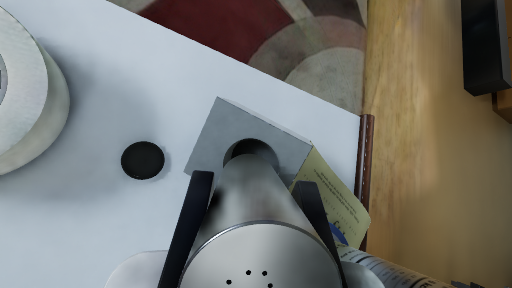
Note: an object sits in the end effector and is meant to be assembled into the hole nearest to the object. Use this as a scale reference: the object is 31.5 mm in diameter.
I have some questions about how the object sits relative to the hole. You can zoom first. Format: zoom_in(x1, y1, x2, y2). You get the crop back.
zoom_in(30, 18, 300, 288)
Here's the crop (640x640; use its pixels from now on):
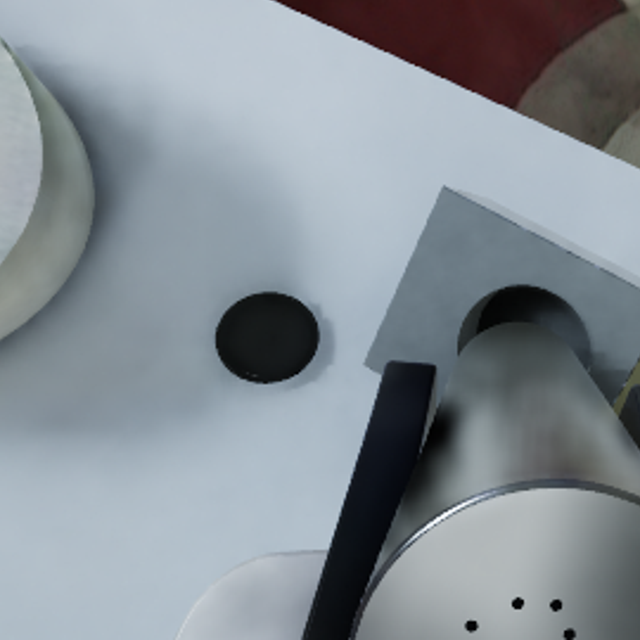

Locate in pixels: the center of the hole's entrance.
(522, 353)

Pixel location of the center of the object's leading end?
(517, 387)

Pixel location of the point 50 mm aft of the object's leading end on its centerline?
(529, 494)

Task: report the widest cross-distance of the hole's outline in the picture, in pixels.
137 px

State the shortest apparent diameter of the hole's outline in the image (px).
130 px

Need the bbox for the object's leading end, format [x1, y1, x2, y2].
[450, 321, 583, 451]

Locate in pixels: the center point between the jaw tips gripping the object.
(526, 412)

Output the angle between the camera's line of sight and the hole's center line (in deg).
17.8°

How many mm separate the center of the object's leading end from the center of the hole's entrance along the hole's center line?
7.4 mm

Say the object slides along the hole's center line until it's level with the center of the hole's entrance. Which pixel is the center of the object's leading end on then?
(523, 378)

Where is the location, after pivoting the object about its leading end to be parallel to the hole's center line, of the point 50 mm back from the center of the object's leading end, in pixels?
(439, 498)

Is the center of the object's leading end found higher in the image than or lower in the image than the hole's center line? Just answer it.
lower

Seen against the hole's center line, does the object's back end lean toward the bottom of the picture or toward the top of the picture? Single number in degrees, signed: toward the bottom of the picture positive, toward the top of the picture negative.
-0.9

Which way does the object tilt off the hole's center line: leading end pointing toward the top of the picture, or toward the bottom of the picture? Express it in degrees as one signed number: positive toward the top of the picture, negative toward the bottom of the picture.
-0.9

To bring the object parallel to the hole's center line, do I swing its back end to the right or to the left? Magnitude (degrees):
left, 14.1°

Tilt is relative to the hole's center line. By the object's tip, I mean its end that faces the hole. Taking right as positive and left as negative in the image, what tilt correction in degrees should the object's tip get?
14.1°

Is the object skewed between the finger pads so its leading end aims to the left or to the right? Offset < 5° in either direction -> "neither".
neither
